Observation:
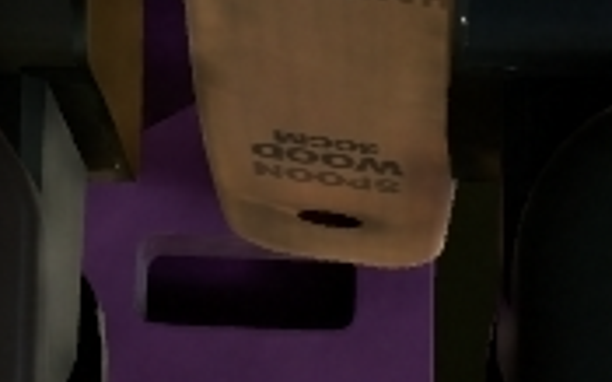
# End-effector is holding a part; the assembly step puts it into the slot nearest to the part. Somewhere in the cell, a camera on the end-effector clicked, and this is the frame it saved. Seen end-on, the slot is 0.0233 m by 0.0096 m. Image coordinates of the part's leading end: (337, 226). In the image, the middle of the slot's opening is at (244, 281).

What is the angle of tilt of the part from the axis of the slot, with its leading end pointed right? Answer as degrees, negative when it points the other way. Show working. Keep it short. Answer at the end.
Leading end at (337, 226)
50 mm back along its center line: (331, 100)
If it were straight, that would be at (324, 104)
The difference has a component of 7.3 px right
At about 12.18 px/mm, that's 7.3 / 12.18 = 0.6 mm
Its back end leans asin(0.6 / 50) = 1° that way, so its leading end points left
Answer: -1
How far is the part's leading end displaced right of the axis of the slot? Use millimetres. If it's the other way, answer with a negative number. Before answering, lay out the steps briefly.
Leading end at (337, 226), slot at (244, 281)
Gap along the axis ≈ 14.9 mm
Pushed straight in, it lands at (340, 254)
Its miss has a component of 96.6 px right
Scale that way ≈ 9.49 px/mm
Offset = 96.6 / 9.49 = 10.2 mm
Answer: 10.2
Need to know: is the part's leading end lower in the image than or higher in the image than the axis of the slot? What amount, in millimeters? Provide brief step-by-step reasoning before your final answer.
Leading end at (337, 226), slot at (244, 281)
Gap along the axis ≈ 14.9 mm
Pushed straight in, it lands at (340, 254)
Its miss has a component of 24.7 px up in the image
Scale that way ≈ 9.56 px/mm
Offset = 24.7 / 9.56 = 2.6 mm
Answer: 2.6 mm higher
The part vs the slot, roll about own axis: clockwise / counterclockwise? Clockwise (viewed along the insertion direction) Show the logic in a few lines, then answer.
Across its leading end, its midline runs from (276, 217) to (399, 235)
Matched to the slot, that would run from (276, 224) to (399, 228)
So it's rolled about 6° clockwise
Answer: Clockwise
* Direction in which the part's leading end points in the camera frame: [0.10, 0.39, 0.91]
